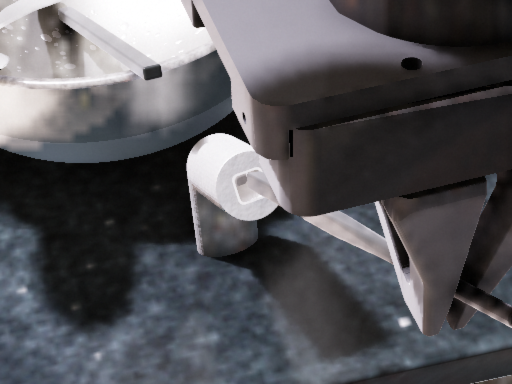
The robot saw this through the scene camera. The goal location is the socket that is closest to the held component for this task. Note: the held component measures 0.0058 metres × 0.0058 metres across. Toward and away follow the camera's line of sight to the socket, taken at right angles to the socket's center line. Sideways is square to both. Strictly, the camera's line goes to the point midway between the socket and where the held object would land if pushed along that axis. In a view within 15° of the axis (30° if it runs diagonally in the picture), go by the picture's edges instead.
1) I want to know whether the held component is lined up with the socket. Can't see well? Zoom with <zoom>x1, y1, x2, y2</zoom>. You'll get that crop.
<zoom>200, 130, 300, 230</zoom>
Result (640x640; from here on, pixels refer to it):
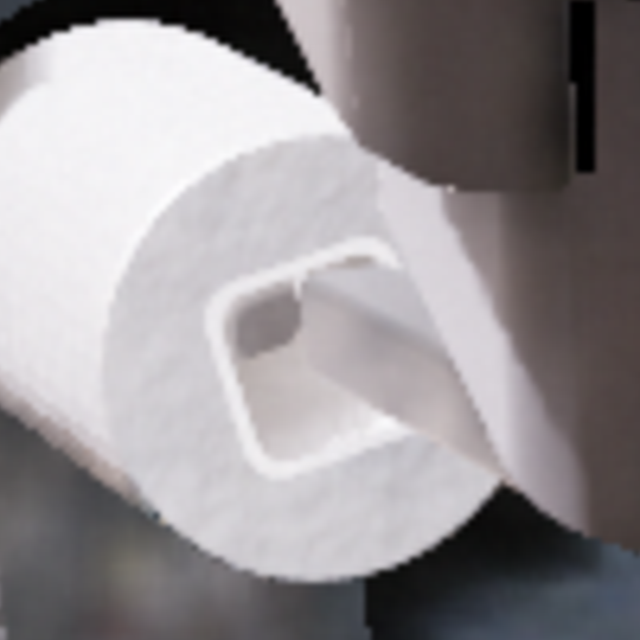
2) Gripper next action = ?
Twist the held component 12 degrees counterclockwise, as seen from its rear end. Shift the held component 3 mm down in the image and 3 mm away from the camera. Then push it straight in.
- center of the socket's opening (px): [322, 358]
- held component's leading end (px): [351, 319]
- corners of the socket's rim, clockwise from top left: [212, 304], [379, 244], [431, 411], [265, 471]
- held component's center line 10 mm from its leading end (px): [393, 342]
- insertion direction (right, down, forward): [-0.24, -0.15, 0.96]
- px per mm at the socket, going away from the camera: 17.4
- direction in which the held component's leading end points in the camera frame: [-0.23, -0.13, 0.97]
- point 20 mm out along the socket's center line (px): [409, 413]
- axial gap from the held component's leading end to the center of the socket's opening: 12 mm
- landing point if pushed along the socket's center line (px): [302, 289]
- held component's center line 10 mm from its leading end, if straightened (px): [395, 346]
